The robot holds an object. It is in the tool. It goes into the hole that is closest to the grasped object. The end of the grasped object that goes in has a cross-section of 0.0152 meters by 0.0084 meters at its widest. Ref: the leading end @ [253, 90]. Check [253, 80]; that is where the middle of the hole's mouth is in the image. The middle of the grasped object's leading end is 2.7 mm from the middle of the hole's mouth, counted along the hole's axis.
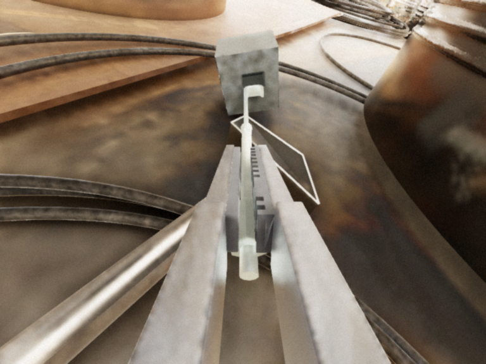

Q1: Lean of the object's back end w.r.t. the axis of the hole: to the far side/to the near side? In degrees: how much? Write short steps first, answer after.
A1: Leading end at [253, 90]
50 mm back along its center line: [256, 116]
If it were straight, that would be at [257, 127]
The difference has a component of 9.8 px to the near side
At about 1.34 px/mm, that's 9.8 / 1.34 = 7.3 mm
Its back end leans asin(7.3 / 50) = 8° that way, so its leading end points to the far side
=> near side, 8°

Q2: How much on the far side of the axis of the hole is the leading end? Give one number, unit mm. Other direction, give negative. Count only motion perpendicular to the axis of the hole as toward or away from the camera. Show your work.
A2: Leading end at [253, 90], hole at [253, 80]
Gap along the axis ≈ 2.7 mm
Pushed straight in, it lands at [253, 88]
Its miss has a component of 8.1 px to the far side
Scale that way ≈ 1.24 px/mm
Offset = 8.1 / 1.24 = 6.5 mm
=> 6.5
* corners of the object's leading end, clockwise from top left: [245, 85], [260, 83], [261, 94], [246, 96]
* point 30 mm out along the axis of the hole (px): [255, 99]
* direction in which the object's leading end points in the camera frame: [0.00, -0.66, 0.75]
